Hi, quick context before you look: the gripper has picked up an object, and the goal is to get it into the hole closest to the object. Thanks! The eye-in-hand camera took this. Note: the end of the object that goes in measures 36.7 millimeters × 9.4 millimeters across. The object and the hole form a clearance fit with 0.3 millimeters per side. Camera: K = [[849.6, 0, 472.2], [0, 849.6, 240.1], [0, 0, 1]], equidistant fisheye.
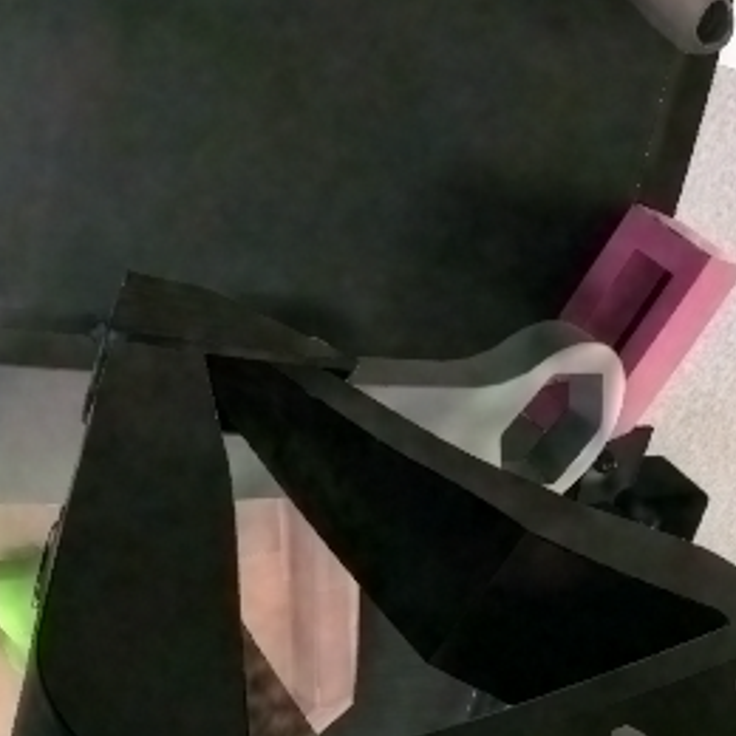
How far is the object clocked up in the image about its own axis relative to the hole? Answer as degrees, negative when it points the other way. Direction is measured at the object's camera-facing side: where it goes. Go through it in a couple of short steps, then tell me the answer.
Across its leading end, its midline runs from (583,448) to (611,385)
Matched to the hole, that would run from (579,444) to (616,388)
So it's rolled about 10° up in the image
Answer: 10

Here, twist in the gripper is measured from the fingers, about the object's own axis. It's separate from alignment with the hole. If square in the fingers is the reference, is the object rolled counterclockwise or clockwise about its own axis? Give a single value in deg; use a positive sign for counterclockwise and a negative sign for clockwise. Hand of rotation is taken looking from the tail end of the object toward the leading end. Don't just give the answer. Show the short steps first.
Across its leading end, its midline runs from (583,448) to (611,385)
Square in the fingers, that would run from (579,444) to (616,388)
So it's rolled about 10° counterclockwise
Answer: 10

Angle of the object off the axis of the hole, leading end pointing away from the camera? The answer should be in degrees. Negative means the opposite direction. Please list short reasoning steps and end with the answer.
Leading end at (597,417)
50 mm back along its center line: (406,422)
If it were straight, that would be at (484,454)
The difference has a component of 79.6 px away from the camera
At about 5.66 px/mm, that's 79.6 / 5.66 = 14.1 mm
Its tail end leans asin(14.1 / 50) = 16° that way, so its leading end points toward the camera
Answer: -16

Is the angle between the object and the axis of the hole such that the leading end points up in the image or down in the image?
Down

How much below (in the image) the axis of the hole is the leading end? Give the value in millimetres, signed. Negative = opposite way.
16.7
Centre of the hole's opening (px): (605,333)
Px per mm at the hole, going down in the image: 4.7
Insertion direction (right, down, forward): [0.46, 0.08, 0.88]
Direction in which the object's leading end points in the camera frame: [0.71, 0.13, 0.69]
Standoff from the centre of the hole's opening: 11.7 mm
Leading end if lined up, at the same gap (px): (587,334)
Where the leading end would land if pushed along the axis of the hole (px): (615,410)
